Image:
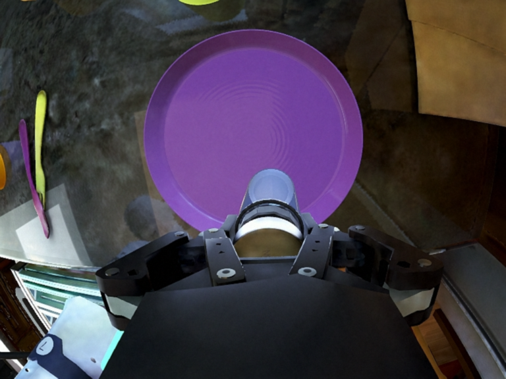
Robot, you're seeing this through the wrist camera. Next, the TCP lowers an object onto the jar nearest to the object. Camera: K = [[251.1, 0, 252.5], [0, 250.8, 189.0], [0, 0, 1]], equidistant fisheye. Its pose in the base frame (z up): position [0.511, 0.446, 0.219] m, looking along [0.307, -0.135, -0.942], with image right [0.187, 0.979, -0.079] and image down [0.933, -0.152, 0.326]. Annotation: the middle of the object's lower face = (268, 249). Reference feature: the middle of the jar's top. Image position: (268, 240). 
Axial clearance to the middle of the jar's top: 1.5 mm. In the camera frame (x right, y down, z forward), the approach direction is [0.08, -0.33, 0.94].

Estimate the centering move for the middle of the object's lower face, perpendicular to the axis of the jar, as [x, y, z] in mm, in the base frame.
[-5.5, 0.9, 0.0]

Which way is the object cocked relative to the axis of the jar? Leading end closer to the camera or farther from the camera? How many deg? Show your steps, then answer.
Leading end at (268, 249)
10 mm back along its center line: (268, 259)
If it were straight, that would be at (268, 259)
The difference has a component of 0.0 px closer to the camera
At about 1.46 px/mm, that's 0.0 / 1.46 = 0.0 mm
Its back end leans asin(0.0 / 10) = 0° that way
Answer: 0 deg

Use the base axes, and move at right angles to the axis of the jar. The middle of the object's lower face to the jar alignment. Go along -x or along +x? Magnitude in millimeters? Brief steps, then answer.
Move right ≈ -0.2 mm, along [0.20, 0.98, 0.00]
Move farther from the camera ≈ -5.5 mm, along [0.98, -0.20, 0.00]
x: -0.2 × 0.2 + -5.5 × 0.98 = -5.4 mm
Answer: -x, 5.4 mm

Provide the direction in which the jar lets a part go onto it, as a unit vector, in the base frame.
[0.00, 0.00, -1.00]

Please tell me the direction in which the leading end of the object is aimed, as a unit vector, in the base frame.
[0.00, -0.02, -1.00]

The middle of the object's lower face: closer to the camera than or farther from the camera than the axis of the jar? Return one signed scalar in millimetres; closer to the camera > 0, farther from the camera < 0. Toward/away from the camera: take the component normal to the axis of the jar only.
-5.5

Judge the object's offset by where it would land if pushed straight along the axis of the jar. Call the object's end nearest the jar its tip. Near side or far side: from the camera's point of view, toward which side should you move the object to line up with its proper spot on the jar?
Near side

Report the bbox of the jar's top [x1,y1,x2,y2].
[237, 211, 300, 265]

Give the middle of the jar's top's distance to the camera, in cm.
14.8 cm

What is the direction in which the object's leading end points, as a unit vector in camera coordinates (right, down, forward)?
[0.06, -0.33, 0.94]

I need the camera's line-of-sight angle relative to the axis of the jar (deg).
31 deg

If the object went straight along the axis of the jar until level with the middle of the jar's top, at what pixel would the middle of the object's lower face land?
(269, 248)

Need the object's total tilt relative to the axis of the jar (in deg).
1 deg
